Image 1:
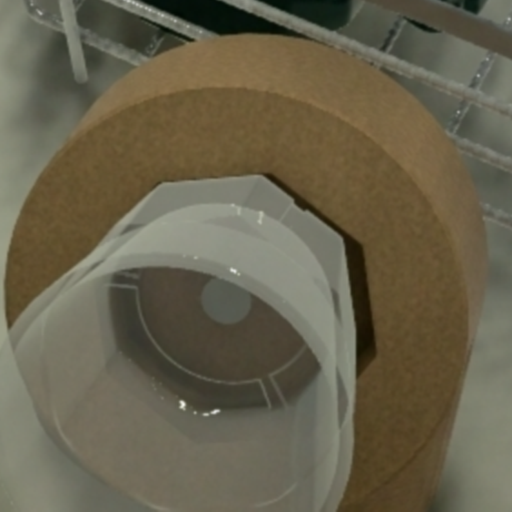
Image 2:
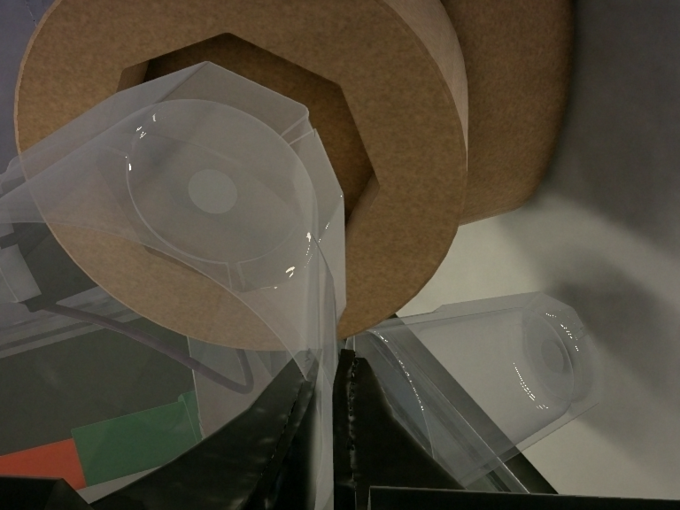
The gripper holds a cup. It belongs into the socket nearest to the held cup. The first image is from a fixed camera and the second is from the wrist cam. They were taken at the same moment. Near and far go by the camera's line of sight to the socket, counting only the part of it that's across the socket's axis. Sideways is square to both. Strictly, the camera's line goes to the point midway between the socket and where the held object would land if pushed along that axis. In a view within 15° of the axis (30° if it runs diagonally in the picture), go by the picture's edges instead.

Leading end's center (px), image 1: (228, 294)
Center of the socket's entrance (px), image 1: (233, 310)
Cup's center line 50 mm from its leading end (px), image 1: (195, 368)
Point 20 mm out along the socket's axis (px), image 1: (219, 337)
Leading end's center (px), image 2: (216, 185)
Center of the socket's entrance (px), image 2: (235, 175)
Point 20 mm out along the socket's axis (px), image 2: (215, 214)
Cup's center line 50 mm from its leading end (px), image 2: (158, 296)
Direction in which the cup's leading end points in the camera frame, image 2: [0.11, -0.53, 0.84]
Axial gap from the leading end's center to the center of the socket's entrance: 2.4 mm
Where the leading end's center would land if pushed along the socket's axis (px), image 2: (218, 180)
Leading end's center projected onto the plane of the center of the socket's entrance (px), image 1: (230, 291)

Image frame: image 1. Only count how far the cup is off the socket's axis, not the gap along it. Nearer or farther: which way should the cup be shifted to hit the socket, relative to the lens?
Farther

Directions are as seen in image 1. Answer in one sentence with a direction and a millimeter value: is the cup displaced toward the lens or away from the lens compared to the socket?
It is displaced 4.1 mm toward the lens.

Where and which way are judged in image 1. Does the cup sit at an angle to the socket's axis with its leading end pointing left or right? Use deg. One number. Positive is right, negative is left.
-1.3

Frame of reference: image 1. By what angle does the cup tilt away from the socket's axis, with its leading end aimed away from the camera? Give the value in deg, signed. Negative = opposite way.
-0.9

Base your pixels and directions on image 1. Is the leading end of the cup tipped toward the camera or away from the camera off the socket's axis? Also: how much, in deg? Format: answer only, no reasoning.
Toward, 0.9 degrees

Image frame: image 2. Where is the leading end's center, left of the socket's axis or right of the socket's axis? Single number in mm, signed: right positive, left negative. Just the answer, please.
-3.2
